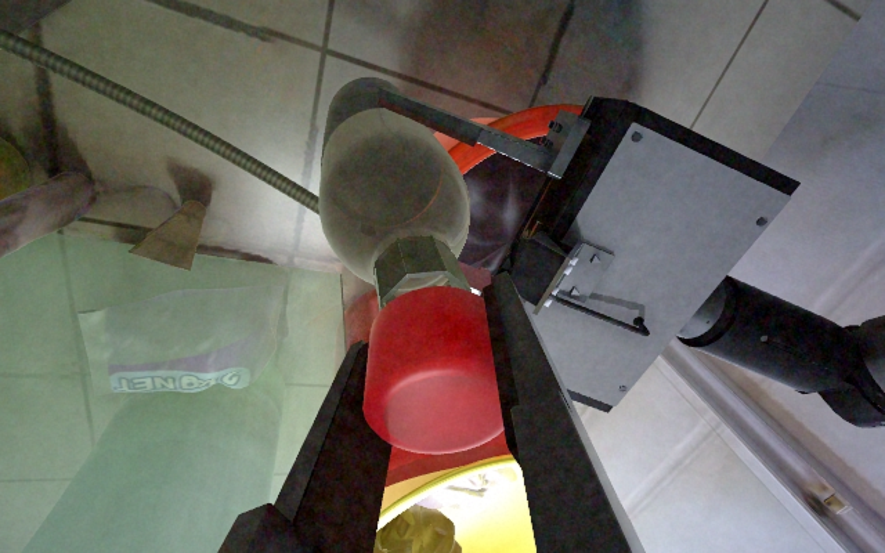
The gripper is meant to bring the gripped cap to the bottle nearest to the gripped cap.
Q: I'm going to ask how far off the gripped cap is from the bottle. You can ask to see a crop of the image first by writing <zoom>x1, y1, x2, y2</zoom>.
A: <zoom>320, 210, 600, 490</zoom>
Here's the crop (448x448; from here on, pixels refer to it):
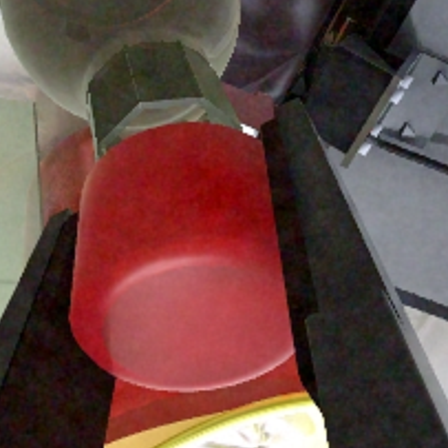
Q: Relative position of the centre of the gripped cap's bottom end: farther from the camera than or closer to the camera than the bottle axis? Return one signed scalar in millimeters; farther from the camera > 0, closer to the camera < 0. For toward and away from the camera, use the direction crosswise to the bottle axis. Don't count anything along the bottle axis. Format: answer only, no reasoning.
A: -1.4
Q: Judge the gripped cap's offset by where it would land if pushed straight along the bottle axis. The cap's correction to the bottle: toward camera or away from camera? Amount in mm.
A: Away from camera, 1.4 mm.
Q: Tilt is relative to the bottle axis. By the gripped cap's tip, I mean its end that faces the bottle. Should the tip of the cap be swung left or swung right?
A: It should be swung left.
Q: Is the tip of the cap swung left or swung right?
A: It's swung right.
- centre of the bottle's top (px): (171, 161)
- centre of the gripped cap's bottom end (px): (186, 197)
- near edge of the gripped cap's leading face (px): (161, 119)
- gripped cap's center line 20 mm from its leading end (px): (197, 309)
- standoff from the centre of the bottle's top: 11.1 mm
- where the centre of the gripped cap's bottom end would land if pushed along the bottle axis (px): (172, 153)
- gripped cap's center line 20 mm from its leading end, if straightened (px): (219, 301)
